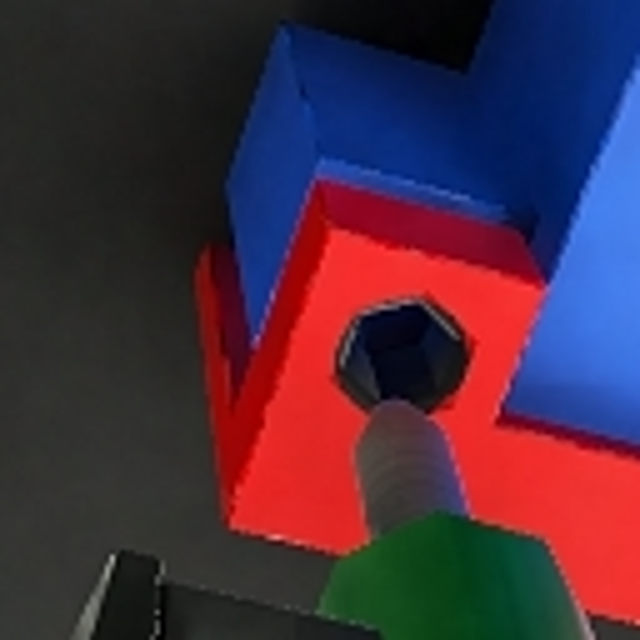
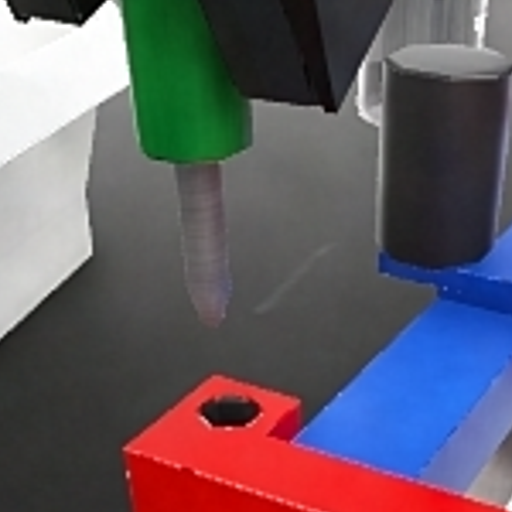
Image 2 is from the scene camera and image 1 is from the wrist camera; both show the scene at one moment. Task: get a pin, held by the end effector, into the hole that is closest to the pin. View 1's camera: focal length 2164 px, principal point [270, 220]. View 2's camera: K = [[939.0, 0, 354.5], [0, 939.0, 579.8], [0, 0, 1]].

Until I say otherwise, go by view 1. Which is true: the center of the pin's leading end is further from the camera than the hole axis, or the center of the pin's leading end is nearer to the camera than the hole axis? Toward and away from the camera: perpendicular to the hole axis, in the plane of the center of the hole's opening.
nearer
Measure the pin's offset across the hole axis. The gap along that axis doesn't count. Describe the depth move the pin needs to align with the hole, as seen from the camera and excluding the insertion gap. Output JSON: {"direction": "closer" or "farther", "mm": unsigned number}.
{"direction": "farther", "mm": 3}
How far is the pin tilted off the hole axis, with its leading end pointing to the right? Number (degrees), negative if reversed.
1
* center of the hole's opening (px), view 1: [403, 359]
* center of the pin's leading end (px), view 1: [392, 417]
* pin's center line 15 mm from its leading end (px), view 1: [422, 539]
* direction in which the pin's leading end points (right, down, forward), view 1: [-0.06, -0.38, 0.92]
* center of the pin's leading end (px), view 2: [212, 322]
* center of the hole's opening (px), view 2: [230, 410]
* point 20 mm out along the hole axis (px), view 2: [221, 284]
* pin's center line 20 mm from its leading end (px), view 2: [198, 180]
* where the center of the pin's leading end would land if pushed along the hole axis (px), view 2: [218, 400]
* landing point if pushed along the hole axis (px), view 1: [367, 328]
